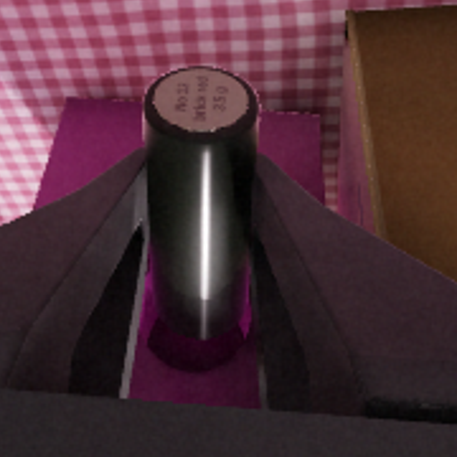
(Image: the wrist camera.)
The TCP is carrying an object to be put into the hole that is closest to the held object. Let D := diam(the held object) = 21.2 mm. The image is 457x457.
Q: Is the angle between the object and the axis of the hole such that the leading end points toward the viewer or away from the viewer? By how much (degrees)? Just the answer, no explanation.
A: 12.7° toward
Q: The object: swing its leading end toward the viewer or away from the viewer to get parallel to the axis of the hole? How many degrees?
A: 12.7° away
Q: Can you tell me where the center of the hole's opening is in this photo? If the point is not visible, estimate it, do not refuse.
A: (193, 307)
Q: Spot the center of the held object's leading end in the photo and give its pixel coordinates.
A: (199, 290)
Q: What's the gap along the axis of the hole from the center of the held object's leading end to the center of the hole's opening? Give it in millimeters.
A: 9.1 mm
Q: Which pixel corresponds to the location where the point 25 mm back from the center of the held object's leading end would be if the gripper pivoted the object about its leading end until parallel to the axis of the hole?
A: (196, 235)
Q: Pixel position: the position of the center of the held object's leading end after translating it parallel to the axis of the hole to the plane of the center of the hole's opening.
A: (200, 307)
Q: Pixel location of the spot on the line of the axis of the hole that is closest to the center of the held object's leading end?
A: (192, 290)
